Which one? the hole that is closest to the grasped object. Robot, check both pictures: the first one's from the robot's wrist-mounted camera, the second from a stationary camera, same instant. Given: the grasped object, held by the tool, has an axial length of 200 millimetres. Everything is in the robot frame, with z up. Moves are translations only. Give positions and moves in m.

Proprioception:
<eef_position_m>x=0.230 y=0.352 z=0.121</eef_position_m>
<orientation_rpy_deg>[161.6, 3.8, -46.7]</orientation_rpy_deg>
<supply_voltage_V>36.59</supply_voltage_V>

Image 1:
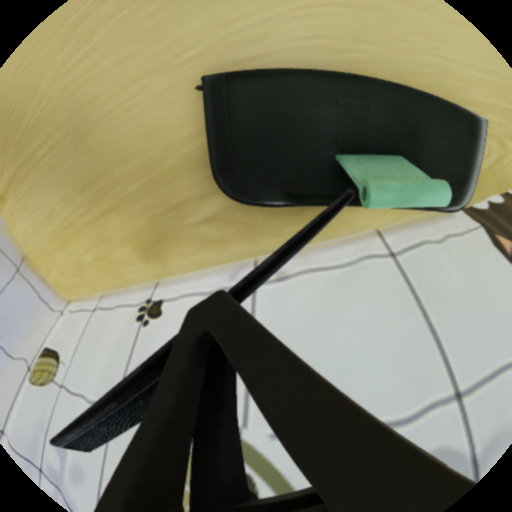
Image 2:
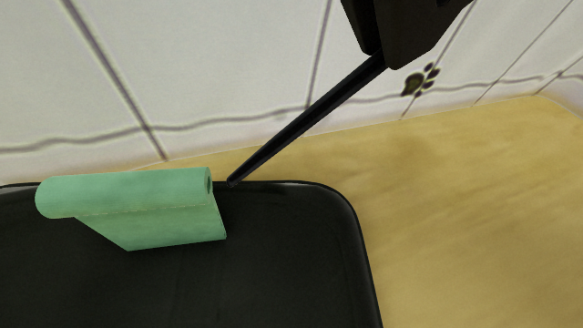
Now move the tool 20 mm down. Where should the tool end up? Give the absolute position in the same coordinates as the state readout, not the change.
x=0.230 y=0.352 z=0.101
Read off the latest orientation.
[161.6, 3.8, -46.7]
